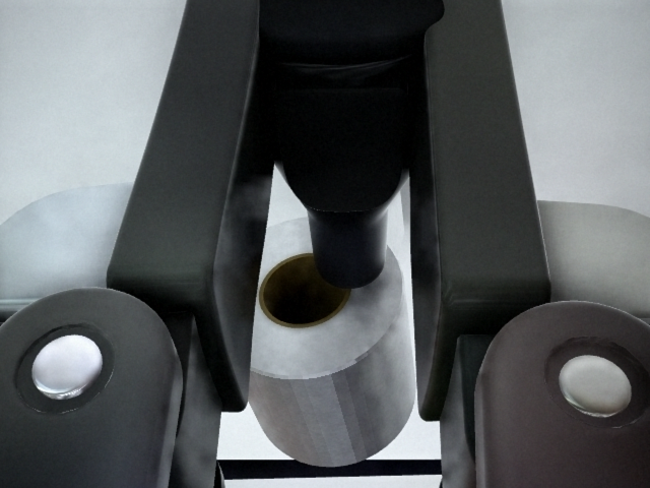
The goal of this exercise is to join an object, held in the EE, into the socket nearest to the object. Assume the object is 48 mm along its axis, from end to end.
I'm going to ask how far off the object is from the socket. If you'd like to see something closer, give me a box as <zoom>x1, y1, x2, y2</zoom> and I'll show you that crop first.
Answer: <zoom>190, 40, 580, 430</zoom>
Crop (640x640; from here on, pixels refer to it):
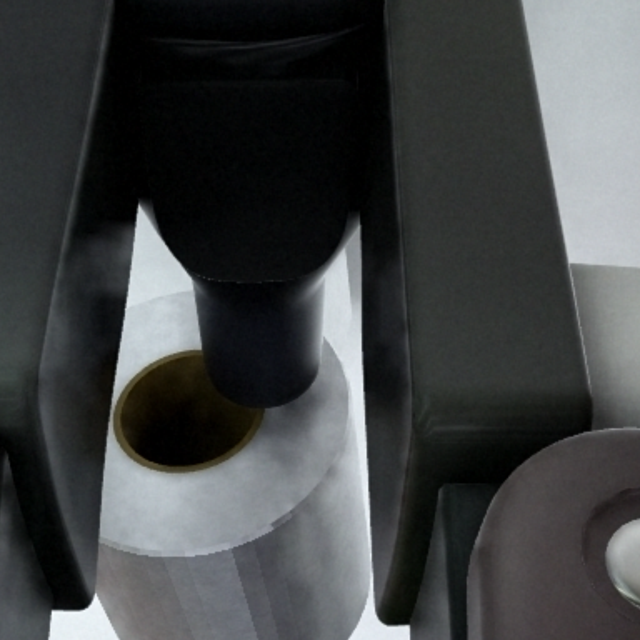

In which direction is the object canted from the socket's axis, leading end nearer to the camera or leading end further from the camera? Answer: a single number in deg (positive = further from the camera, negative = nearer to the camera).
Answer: 11

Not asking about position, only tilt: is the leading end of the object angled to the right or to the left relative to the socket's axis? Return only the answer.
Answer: left

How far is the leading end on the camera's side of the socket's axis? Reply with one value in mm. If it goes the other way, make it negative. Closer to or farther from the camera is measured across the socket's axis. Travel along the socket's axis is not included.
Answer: -1.1

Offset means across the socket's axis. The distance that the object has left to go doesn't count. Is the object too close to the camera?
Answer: No.

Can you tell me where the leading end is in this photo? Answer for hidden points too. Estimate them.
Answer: (262, 358)

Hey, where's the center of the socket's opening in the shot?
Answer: (188, 408)

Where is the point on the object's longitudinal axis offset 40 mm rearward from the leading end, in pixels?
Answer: (253, 42)

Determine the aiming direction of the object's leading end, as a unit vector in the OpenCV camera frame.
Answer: [0.04, 0.50, 0.86]

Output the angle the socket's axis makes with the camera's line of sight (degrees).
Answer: 38 deg

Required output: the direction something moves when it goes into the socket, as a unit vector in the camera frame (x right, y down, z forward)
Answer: [0.15, 0.64, 0.76]

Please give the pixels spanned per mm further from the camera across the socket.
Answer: 8.5

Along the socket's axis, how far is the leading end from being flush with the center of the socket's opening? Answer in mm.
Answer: 3.2 mm

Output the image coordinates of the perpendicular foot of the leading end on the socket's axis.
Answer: (182, 388)

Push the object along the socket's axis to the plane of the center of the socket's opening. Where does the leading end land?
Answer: (266, 379)
